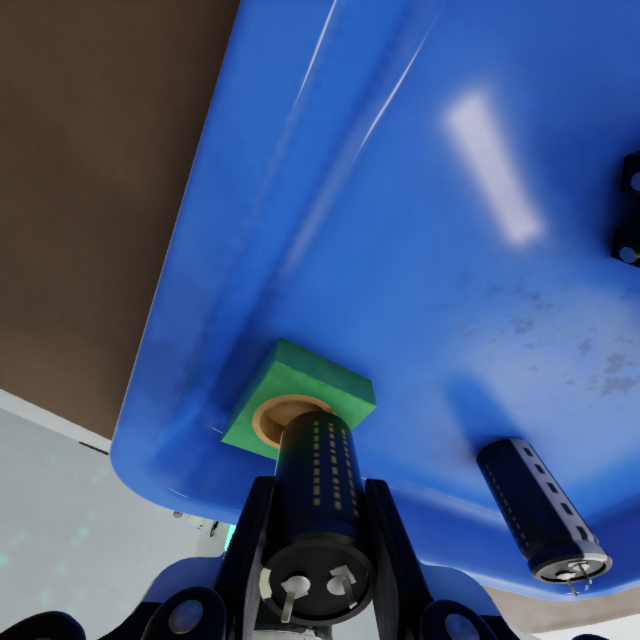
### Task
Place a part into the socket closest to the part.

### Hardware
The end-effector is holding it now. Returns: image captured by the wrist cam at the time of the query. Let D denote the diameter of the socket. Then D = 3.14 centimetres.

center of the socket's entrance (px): (295, 425)
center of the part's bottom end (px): (317, 441)
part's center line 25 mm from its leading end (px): (317, 491)
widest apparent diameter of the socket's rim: 72 px
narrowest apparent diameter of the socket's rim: 47 px
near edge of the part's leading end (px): (318, 409)
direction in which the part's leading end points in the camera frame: [-0.02, -0.24, 0.97]
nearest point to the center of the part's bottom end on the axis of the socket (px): (294, 438)
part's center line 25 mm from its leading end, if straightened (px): (316, 506)
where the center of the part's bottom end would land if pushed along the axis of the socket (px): (317, 428)
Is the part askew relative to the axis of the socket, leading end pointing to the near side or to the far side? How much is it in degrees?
17.3 deg to the far side
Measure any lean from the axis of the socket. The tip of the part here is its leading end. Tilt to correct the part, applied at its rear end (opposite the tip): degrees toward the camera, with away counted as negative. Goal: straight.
-17.3°
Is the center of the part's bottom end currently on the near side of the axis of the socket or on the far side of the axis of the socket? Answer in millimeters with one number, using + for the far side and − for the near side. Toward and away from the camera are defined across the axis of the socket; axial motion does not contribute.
1.5
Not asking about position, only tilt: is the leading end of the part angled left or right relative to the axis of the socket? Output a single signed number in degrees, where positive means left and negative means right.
-0.2
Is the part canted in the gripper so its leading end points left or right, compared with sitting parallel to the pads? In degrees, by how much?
1.4 deg left
